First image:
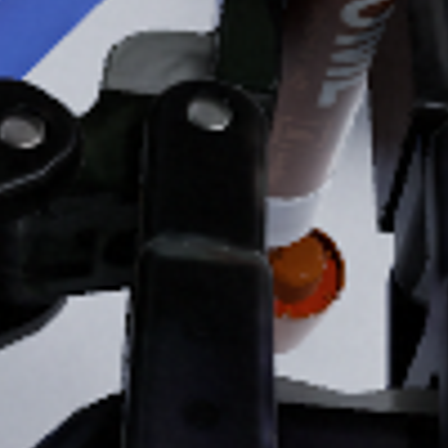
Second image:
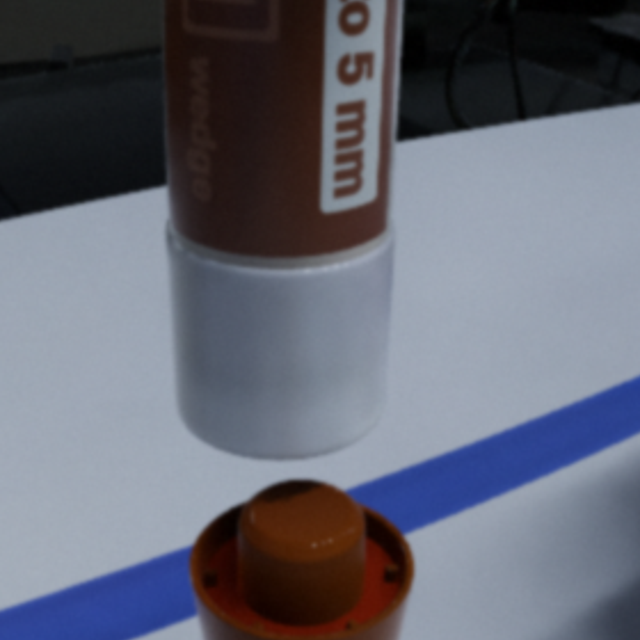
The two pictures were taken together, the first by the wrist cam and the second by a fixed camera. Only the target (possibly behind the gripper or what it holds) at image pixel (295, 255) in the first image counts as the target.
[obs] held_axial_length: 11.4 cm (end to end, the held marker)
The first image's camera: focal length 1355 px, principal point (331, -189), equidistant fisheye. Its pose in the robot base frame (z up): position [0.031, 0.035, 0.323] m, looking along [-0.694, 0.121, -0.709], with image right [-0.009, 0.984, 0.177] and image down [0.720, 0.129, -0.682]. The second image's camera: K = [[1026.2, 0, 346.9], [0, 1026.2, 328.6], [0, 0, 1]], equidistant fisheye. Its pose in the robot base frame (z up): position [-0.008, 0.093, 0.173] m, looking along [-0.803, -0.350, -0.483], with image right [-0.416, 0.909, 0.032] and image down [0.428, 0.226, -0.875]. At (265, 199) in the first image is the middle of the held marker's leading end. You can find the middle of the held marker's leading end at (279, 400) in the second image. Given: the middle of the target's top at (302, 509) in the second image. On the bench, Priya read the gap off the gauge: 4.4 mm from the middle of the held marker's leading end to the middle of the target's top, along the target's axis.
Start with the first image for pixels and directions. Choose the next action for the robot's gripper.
Shift the held marker 7.7 mm to the right and 5.7 mm nearer to the camera. Then guide it straight on.
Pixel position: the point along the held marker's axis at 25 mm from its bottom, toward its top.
(288, 124)
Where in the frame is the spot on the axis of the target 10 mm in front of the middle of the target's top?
(305, 229)
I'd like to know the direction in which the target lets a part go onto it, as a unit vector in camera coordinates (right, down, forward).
[-0.18, 0.68, 0.71]
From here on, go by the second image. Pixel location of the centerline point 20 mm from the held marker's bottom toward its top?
(280, 180)
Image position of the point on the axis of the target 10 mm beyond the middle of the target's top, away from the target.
(303, 406)
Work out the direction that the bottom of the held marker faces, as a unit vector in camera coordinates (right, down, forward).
[-0.03, 0.87, 0.49]
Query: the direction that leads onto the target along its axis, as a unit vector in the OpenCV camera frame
[-0.03, 0.88, 0.48]
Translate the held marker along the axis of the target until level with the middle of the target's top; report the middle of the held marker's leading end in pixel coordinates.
(280, 442)
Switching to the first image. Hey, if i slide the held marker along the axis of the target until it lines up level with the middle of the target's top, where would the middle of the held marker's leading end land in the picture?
(261, 211)
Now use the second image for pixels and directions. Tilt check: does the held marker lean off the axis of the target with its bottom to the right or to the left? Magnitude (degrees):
0°
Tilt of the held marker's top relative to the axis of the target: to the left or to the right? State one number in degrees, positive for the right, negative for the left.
0
